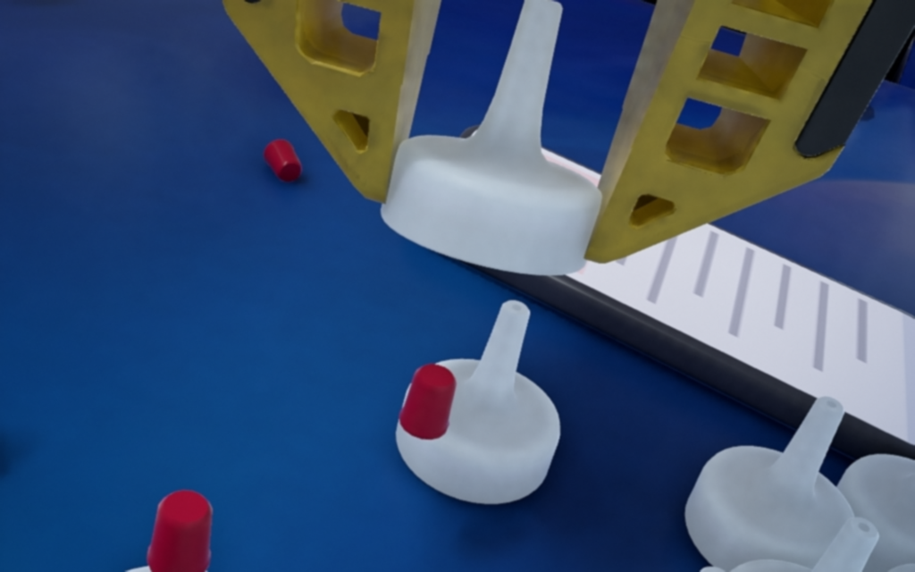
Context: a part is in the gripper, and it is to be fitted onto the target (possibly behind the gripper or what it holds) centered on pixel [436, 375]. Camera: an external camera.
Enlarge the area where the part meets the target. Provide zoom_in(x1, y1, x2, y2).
zoom_in(240, 30, 650, 440)
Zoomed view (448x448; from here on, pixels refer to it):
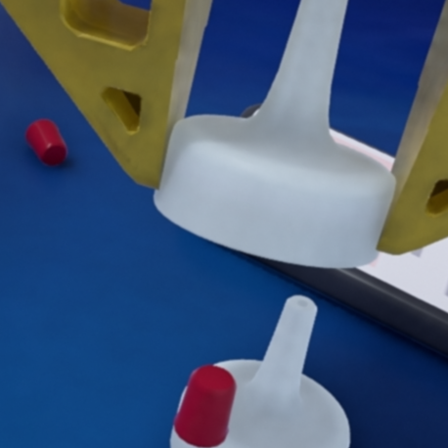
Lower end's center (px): (266, 225)
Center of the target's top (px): (215, 377)
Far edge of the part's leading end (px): (274, 199)
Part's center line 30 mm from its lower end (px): (321, 11)
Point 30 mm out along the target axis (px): (262, 208)
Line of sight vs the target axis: 53°
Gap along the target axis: 26.7 mm
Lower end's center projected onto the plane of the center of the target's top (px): (224, 373)
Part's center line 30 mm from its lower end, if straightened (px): (323, 26)
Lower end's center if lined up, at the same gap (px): (256, 228)

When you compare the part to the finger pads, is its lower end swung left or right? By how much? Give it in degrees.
Right, 1°

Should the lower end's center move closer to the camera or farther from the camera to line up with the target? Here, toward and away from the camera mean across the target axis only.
Closer

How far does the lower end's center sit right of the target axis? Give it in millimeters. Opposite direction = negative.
1.2

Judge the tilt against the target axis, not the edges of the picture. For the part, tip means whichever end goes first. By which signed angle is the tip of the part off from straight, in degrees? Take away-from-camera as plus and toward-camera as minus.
-15°

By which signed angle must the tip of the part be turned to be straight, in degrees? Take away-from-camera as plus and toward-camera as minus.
+15°
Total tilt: 15°
